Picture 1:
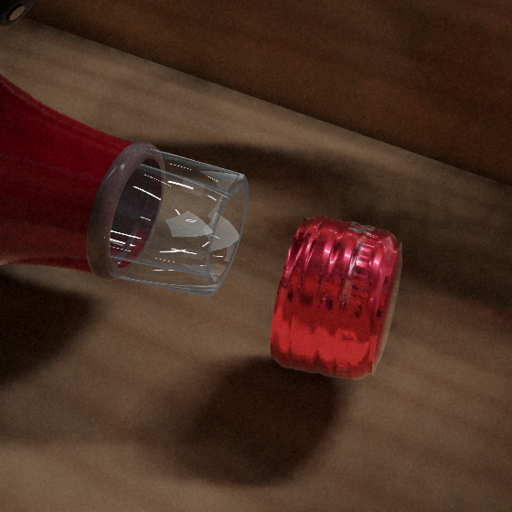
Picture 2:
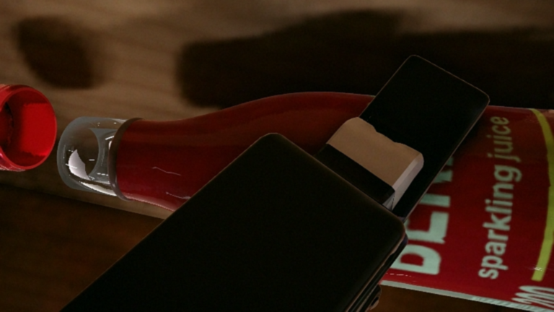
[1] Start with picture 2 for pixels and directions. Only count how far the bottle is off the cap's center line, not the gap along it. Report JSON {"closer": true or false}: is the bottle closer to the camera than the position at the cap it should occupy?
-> {"closer": false}

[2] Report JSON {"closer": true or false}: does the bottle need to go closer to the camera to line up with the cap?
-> {"closer": true}

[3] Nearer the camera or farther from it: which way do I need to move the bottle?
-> Nearer the camera.

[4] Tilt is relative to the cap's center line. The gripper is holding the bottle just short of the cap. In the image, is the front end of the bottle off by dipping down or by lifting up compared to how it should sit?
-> up

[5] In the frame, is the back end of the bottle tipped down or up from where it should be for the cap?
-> down

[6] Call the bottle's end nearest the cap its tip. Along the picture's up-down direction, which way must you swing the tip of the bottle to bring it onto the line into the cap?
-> Downward

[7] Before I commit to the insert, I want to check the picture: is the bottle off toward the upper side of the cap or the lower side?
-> It's off toward the lower side in the picture.

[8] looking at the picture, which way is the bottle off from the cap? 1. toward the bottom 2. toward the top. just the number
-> 1
